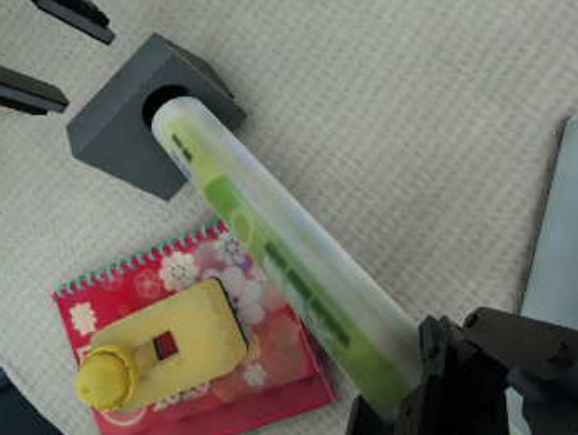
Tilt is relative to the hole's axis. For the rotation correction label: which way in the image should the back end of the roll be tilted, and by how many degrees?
Left, 8°

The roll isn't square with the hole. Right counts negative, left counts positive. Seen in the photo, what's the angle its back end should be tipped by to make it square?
8°

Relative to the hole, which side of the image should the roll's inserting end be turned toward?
Right

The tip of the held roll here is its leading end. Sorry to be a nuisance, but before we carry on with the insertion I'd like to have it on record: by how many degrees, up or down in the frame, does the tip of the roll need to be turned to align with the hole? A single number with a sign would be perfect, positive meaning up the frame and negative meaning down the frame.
-11°

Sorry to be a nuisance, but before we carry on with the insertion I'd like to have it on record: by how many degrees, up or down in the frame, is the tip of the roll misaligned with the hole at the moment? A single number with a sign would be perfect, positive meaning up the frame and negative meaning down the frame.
+11°

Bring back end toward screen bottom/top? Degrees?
Toward screen top, 11°

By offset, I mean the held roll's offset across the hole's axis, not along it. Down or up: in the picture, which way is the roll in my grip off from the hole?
down

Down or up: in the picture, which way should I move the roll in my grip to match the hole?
up
